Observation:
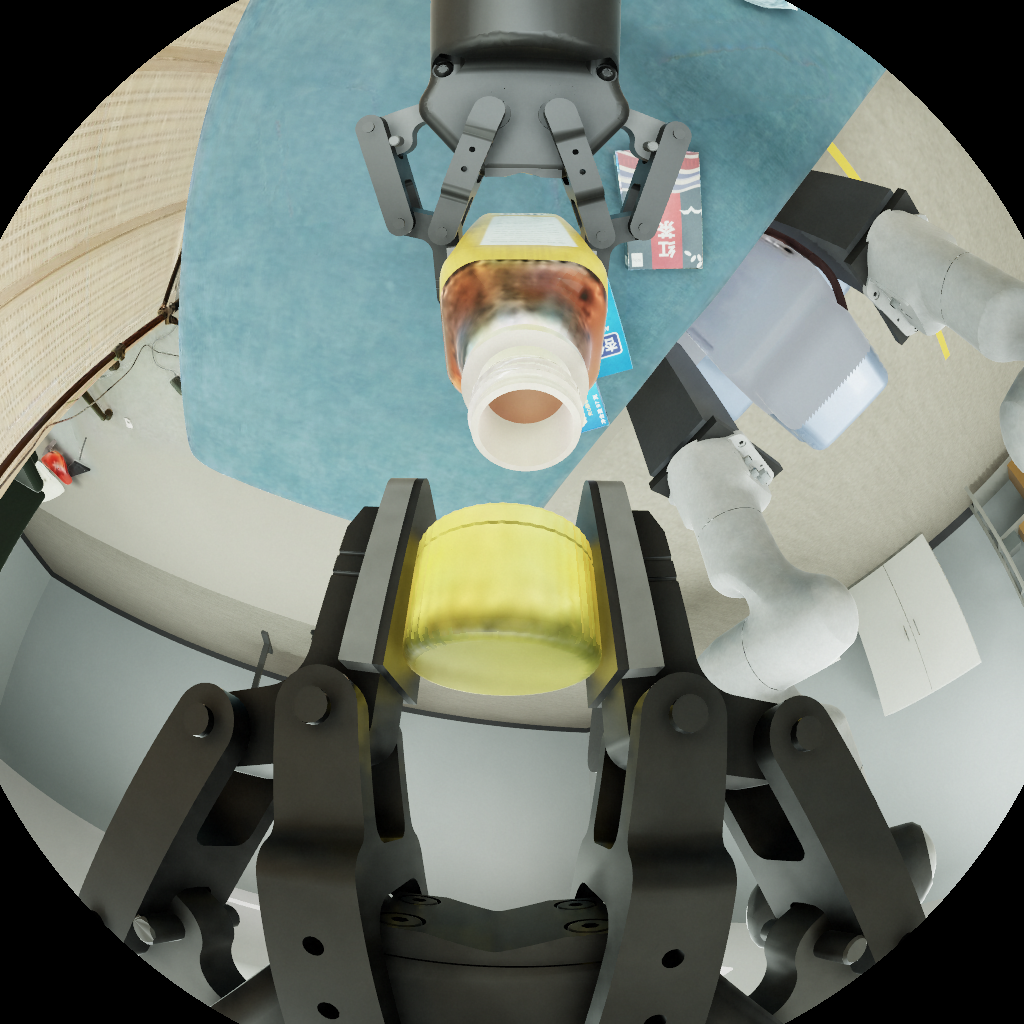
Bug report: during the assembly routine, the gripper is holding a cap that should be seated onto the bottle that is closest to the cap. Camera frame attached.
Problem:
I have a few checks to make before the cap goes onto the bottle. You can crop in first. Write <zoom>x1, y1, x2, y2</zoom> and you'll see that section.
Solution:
<zoom>210, 300, 640, 730</zoom>
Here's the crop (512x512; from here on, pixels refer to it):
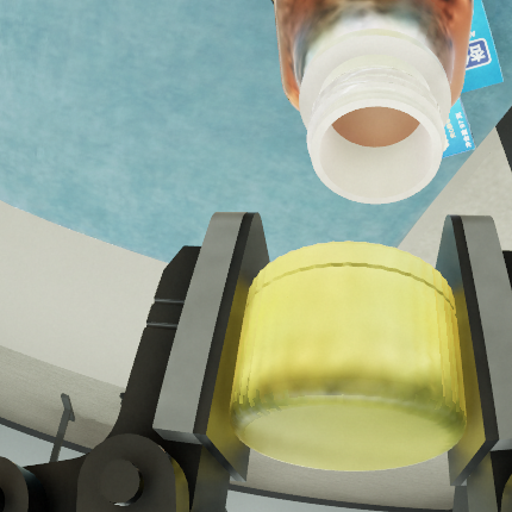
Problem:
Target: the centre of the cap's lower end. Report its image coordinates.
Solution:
(350, 307)
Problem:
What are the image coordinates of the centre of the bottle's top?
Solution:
(376, 155)
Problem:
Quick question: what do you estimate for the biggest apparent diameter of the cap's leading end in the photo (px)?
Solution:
205
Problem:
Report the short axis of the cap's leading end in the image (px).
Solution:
119
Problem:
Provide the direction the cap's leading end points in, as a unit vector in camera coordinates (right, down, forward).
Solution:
[0.01, -0.75, 0.66]
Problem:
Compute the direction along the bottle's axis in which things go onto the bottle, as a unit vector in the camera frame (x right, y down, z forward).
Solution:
[0.02, -0.75, 0.67]
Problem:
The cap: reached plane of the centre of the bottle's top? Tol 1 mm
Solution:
no
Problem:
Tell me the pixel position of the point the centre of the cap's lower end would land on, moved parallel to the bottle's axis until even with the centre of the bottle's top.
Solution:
(355, 176)
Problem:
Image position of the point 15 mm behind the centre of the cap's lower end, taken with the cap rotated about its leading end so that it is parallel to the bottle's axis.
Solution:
(347, 399)
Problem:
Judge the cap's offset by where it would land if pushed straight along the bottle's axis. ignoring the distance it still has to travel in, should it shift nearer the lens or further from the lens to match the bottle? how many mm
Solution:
nearer the lens, 5.0 mm
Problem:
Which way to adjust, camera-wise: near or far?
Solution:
Near.
